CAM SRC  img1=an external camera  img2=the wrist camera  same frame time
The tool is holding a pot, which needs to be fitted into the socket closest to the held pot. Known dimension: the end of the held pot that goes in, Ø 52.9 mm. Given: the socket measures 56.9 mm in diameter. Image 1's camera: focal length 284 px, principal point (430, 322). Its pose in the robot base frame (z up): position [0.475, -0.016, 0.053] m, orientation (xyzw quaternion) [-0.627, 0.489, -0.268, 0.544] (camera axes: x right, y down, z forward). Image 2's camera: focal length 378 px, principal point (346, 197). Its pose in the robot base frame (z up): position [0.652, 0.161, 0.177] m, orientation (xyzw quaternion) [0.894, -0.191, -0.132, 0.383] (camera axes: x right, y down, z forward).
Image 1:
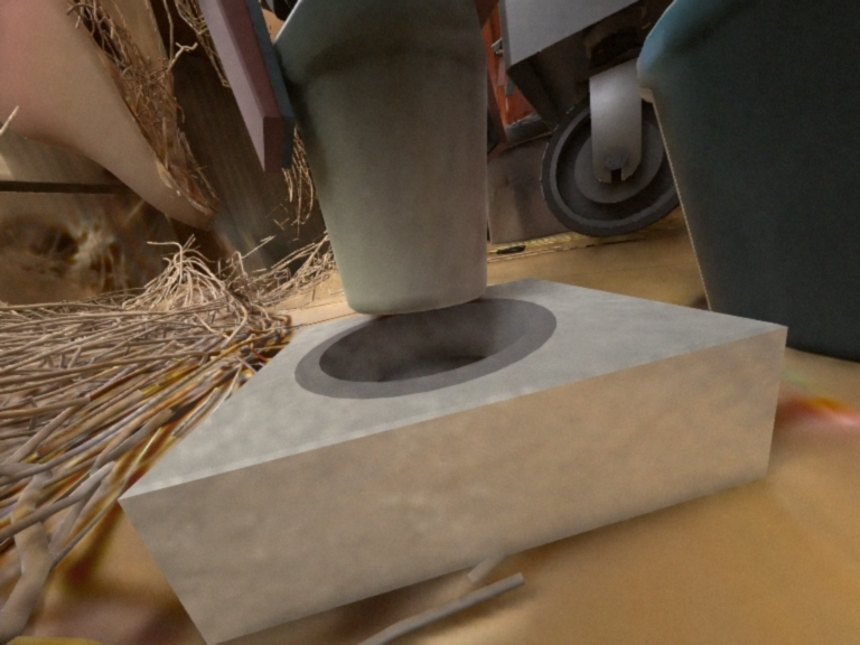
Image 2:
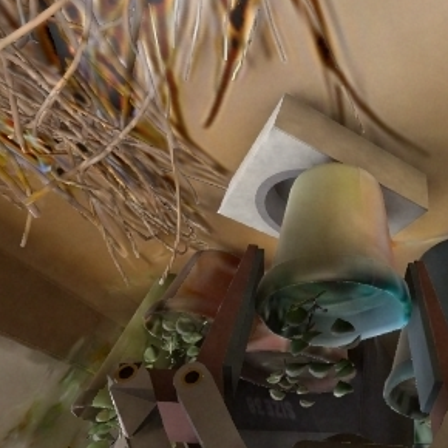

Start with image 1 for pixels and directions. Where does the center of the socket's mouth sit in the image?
(423, 331)
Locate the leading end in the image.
(418, 300)
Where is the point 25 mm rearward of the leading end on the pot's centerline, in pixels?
(408, 230)
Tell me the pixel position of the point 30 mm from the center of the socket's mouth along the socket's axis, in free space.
(399, 220)
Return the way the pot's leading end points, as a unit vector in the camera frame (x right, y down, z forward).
[0.13, 0.97, 0.22]
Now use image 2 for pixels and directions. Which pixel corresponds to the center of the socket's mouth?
(311, 210)
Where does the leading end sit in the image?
(336, 193)
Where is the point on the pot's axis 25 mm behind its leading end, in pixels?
(335, 229)
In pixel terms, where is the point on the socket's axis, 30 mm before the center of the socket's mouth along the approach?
(303, 251)
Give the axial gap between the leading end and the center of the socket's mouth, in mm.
3.9
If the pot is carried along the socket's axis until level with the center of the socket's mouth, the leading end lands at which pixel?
(337, 188)
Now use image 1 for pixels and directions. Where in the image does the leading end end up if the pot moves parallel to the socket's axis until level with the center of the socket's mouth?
(420, 310)
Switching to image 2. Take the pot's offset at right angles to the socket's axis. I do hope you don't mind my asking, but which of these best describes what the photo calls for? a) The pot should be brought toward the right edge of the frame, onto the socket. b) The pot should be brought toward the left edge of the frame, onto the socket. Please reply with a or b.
b
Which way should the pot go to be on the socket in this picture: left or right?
left
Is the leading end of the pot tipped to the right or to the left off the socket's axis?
left
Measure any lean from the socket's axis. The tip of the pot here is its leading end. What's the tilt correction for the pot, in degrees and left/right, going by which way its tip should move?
5° right
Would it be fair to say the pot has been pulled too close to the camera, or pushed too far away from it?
pulled
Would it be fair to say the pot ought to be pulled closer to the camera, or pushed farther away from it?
pushed
